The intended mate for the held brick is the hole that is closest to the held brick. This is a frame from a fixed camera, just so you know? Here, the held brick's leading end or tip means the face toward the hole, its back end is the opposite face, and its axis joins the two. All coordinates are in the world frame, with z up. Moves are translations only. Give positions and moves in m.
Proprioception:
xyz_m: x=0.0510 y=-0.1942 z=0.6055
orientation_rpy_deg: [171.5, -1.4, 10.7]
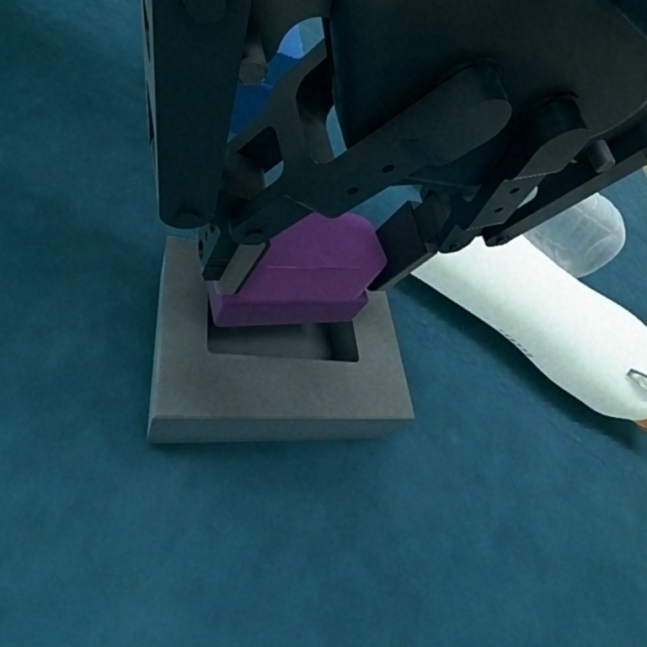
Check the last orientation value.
[171.5, -1.4, 10.7]
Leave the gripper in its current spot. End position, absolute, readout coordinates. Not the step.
x=0.0510 y=-0.1942 z=0.6055
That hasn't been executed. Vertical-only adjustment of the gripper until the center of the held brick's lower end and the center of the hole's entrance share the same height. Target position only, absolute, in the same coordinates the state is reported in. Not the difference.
x=0.0510 y=-0.1942 z=0.6021
